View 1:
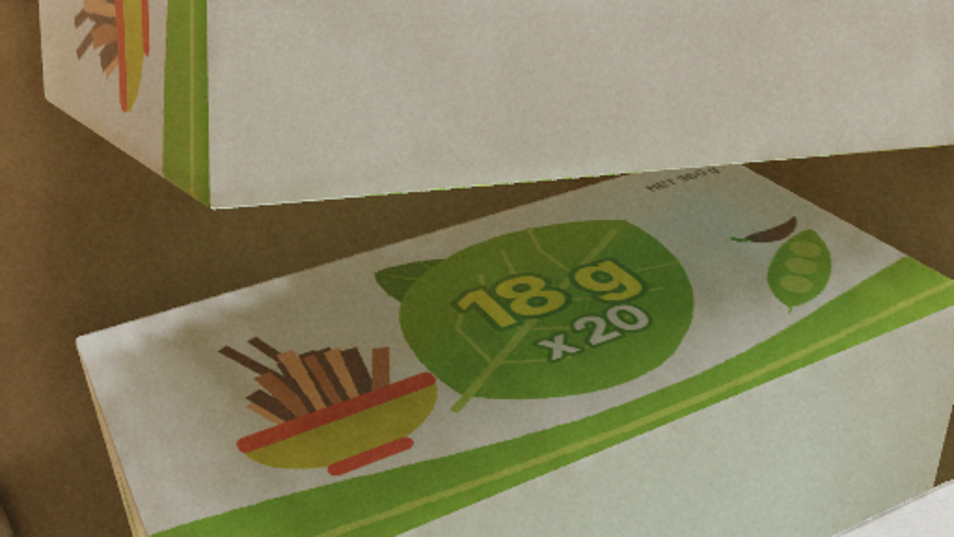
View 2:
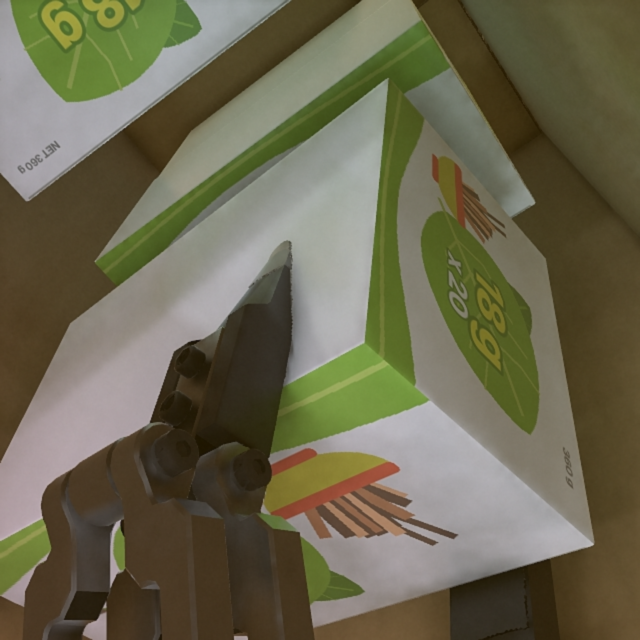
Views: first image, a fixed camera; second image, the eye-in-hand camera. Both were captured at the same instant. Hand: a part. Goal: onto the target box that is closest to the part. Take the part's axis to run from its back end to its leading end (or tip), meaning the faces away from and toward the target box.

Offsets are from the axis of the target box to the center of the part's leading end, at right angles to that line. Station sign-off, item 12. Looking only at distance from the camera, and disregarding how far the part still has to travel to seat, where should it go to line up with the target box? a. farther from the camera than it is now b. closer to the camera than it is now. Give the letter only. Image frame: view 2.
b
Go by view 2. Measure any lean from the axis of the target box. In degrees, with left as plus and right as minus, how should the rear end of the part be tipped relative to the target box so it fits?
-2°
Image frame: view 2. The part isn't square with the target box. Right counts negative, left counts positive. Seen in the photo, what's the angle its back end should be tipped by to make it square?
-2°
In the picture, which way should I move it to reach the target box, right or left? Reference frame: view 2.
right
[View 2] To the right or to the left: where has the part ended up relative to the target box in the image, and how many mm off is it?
To the left, 3.4 mm
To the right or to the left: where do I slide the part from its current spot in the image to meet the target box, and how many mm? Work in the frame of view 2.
To the right, 3.4 mm
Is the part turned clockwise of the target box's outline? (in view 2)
No.
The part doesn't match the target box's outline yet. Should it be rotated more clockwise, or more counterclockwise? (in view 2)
It should be rotated more clockwise.
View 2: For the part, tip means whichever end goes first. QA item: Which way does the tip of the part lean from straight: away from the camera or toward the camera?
The tip leans 15° toward the camera.
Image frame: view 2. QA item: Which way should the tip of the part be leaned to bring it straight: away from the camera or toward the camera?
The tip should be leaned 15° away from the camera.
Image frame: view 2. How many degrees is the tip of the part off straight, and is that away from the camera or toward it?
15°, toward the camera
